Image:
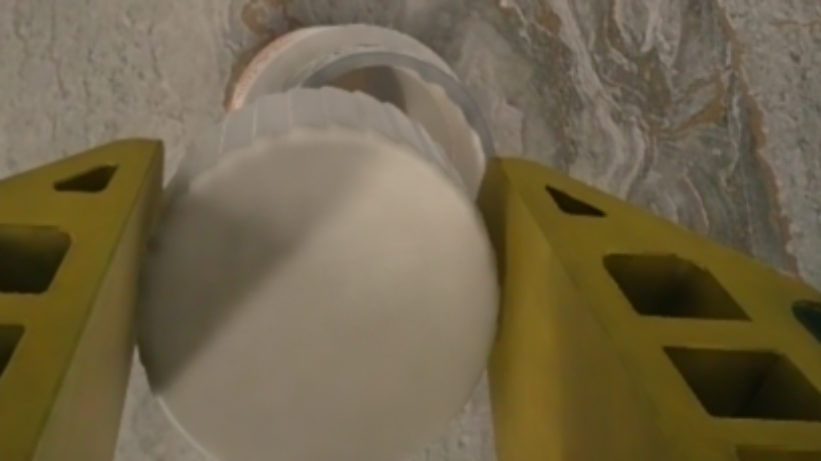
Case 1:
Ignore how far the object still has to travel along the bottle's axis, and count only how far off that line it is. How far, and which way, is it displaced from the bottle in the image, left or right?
10.9 mm left

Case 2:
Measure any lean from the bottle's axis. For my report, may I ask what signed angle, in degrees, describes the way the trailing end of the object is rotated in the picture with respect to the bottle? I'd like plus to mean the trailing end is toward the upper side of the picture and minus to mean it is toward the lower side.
-11°

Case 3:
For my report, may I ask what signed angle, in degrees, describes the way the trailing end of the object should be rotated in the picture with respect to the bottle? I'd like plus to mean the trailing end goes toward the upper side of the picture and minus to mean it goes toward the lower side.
+11°

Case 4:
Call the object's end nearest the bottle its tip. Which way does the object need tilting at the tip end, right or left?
Left

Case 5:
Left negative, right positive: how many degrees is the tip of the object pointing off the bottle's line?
3°

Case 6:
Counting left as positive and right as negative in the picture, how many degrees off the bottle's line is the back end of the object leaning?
3°

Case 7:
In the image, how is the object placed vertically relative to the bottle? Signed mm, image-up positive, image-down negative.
-6.7 mm
